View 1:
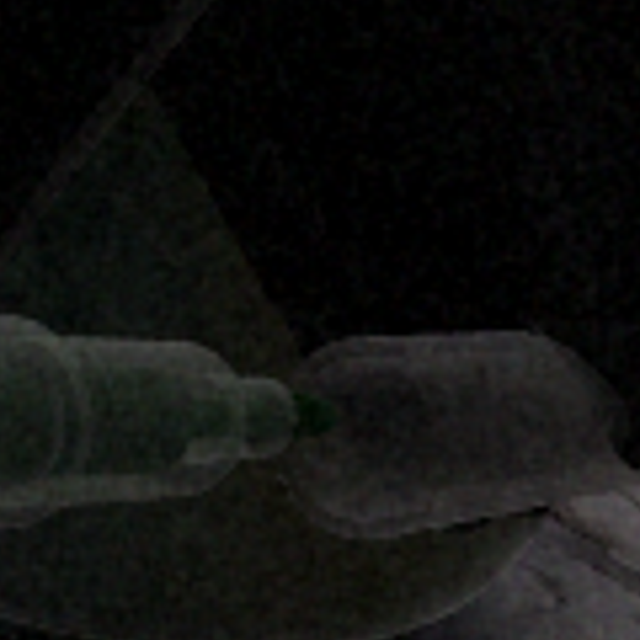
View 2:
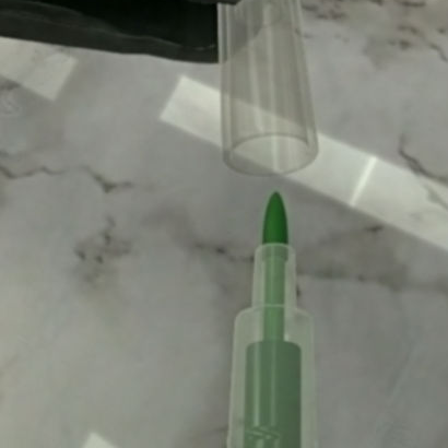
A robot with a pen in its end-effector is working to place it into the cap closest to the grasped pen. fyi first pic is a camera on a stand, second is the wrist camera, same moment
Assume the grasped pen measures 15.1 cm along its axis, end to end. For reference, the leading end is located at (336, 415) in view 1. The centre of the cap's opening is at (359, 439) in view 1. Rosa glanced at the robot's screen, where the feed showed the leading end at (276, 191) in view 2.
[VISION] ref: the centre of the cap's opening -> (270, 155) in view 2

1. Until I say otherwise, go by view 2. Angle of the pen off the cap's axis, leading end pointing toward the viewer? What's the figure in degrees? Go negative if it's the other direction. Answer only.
0.9

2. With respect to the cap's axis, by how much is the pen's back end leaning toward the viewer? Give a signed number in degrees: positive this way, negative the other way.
-0.9

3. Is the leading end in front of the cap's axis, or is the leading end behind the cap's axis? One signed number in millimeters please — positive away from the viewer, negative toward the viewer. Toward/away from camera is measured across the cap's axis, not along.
-2.2

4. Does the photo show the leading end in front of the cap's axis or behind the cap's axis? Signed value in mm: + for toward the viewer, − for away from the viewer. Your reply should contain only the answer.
2.2

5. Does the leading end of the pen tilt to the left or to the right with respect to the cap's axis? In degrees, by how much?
Right, 5.2°

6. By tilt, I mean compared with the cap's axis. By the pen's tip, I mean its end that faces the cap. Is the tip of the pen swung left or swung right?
It's swung right.
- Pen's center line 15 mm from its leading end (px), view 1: (163, 419)
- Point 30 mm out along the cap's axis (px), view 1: (46, 479)
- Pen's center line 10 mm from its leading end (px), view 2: (274, 286)
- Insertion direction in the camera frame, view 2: [-0.09, -0.83, 0.55]
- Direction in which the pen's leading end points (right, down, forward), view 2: [0.00, -0.84, 0.54]
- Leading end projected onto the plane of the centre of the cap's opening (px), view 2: (272, 145)
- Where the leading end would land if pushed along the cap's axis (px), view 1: (387, 409)
